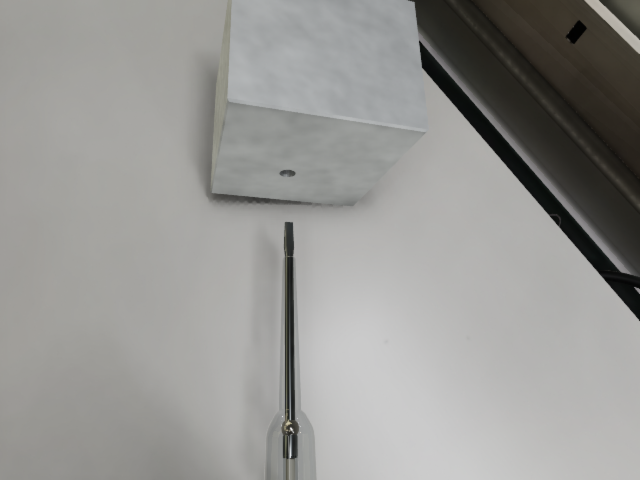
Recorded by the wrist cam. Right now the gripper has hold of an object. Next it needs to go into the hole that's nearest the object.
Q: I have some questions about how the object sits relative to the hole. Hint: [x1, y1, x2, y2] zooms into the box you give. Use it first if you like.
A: [180, 130, 400, 350]
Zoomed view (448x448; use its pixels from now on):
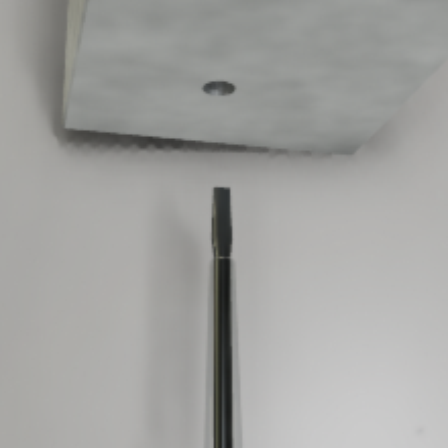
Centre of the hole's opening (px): (218, 88)
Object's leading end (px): (221, 187)
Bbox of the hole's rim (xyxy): [202, 80, 235, 95]
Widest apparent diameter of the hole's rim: 33 px
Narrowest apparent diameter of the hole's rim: 15 px
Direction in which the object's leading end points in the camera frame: [-0.04, -0.90, 0.43]
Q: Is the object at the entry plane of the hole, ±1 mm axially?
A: No
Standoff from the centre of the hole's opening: 19.3 mm
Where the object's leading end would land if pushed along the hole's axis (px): (221, 84)
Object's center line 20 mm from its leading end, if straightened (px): (222, 303)
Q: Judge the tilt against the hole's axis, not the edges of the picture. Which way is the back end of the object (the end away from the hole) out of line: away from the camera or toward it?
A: Toward it
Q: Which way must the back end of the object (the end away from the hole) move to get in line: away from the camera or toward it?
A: Away from the camera
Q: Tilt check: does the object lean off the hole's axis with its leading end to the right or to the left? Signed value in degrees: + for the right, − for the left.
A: -0.1
